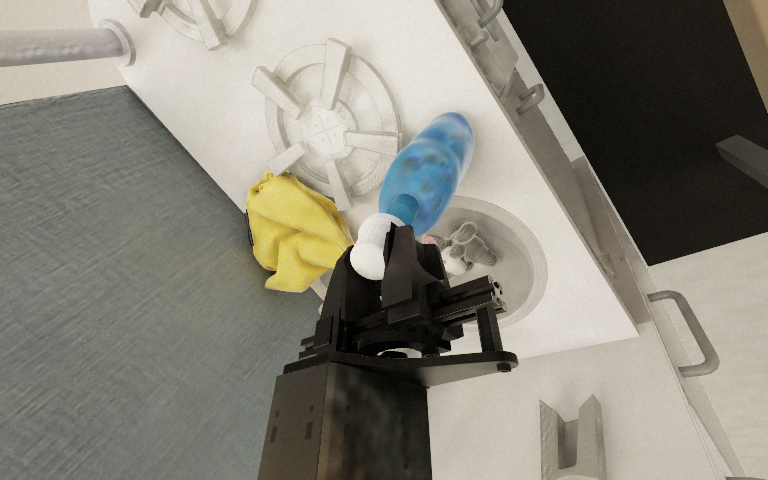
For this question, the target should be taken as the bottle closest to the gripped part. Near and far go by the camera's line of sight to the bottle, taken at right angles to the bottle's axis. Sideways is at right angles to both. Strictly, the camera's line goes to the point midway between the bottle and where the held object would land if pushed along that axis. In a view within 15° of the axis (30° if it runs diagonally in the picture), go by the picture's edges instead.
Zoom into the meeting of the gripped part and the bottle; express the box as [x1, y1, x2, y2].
[330, 170, 430, 270]
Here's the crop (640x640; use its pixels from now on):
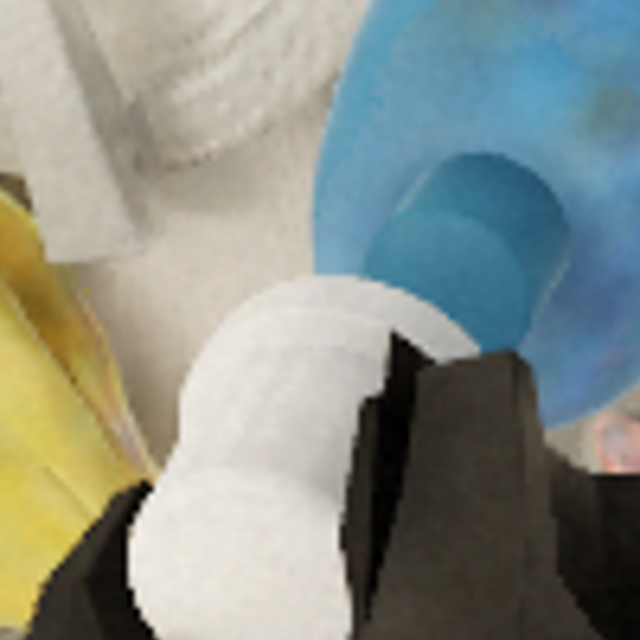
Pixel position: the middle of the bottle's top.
[443, 295]
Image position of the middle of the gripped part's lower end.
[356, 418]
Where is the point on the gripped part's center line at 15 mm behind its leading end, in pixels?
[297, 527]
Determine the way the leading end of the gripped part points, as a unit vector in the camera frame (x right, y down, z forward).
[0.29, -0.53, 0.80]
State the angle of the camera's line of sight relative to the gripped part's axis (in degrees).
36
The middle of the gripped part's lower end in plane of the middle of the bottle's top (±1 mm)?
No
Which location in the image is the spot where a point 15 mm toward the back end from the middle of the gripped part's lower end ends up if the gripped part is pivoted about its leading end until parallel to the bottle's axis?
[283, 523]
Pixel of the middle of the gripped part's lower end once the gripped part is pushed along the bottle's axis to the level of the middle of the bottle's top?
[439, 299]
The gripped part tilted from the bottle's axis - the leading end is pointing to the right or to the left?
Left
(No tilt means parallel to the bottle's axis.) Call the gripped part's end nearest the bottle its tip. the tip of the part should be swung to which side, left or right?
right
